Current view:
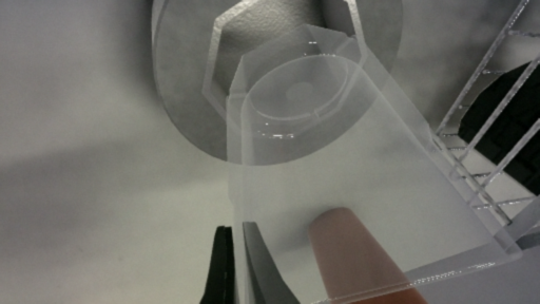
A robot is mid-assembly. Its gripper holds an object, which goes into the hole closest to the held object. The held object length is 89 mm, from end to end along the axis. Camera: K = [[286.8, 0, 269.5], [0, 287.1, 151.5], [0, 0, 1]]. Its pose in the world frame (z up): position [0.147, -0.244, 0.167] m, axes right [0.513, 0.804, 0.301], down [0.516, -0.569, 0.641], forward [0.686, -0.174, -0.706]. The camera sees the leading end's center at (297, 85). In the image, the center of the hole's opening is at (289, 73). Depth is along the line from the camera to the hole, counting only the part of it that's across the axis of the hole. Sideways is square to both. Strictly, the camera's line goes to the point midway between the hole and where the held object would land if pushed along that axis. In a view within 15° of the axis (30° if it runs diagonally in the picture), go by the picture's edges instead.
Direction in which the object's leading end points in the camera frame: [-0.21, -0.86, 0.47]
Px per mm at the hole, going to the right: 2.1
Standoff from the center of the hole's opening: 11.0 mm
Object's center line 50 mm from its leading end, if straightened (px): (351, 155)
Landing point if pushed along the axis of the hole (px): (289, 74)

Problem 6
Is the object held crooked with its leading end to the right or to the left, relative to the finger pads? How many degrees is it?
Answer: Left, 3°

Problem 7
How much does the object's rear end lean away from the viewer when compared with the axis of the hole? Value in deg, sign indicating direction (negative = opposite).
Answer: +12

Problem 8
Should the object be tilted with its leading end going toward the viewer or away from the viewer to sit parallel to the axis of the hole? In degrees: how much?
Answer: Away, 12°

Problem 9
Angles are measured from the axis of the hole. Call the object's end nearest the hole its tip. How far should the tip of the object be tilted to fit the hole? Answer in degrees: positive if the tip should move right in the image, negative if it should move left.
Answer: -14°

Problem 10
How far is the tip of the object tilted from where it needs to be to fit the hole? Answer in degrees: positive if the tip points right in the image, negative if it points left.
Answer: +14°

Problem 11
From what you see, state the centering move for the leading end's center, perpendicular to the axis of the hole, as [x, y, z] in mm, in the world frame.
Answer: [-0.8, 0.6, 0.0]

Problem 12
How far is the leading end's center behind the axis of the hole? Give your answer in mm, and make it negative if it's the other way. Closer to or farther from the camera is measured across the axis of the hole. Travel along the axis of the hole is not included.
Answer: +0.8

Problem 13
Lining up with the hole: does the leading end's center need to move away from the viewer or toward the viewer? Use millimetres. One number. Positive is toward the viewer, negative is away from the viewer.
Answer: +0.8

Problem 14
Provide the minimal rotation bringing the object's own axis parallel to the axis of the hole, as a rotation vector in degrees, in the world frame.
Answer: [-14, -13, 0]

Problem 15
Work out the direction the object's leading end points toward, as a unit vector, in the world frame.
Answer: [-0.22, 0.24, -0.95]
